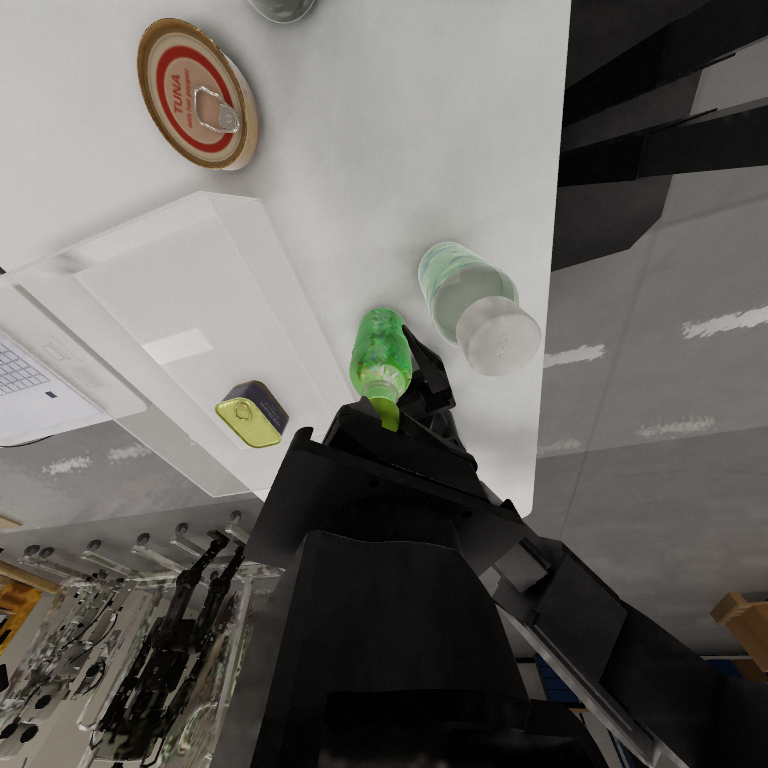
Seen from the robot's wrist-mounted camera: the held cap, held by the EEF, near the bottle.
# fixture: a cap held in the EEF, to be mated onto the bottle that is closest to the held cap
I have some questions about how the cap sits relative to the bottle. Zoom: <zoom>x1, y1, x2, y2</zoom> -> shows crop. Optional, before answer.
<zoom>320, 360, 420, 460</zoom>
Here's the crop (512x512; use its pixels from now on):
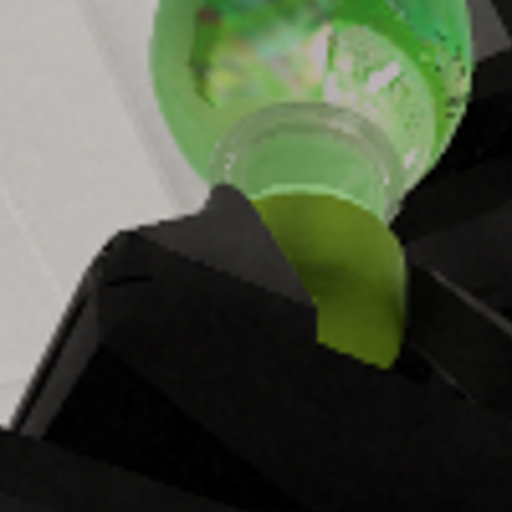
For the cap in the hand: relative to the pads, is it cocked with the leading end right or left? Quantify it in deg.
Unclear from this view: somewhere between 17 degrees left and 48 degrees right. A closer look or another angle would help.
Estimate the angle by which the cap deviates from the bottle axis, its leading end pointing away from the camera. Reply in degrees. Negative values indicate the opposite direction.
0
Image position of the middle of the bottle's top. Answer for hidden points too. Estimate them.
[303, 247]
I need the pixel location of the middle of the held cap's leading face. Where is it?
[304, 269]
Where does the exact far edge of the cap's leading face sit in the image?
[300, 340]
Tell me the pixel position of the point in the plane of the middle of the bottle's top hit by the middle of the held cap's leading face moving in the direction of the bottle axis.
[306, 237]
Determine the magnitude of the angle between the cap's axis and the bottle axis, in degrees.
1 degree
